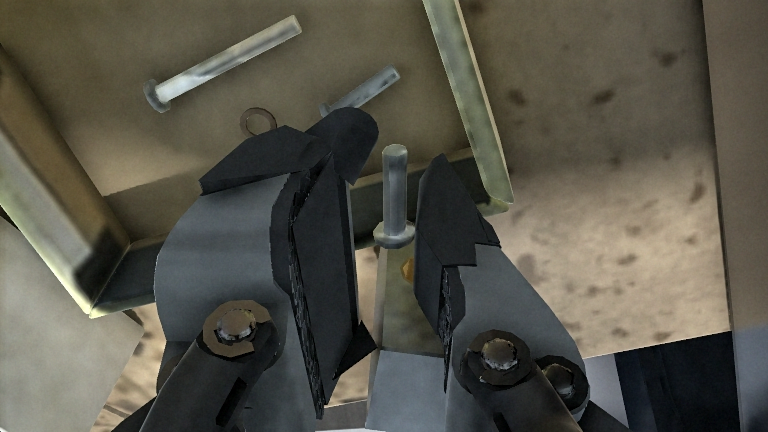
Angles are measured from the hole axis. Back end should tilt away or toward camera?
away

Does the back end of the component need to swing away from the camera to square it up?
Yes

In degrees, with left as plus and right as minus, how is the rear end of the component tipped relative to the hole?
+8°

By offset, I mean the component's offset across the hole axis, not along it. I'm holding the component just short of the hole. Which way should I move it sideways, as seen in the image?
Right.

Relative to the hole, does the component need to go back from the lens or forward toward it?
Back from the lens, 3.9 mm.

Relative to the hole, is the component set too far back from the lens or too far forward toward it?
Too far forward toward the lens, 3.9 mm.

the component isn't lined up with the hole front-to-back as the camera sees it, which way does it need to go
back, away from the camera
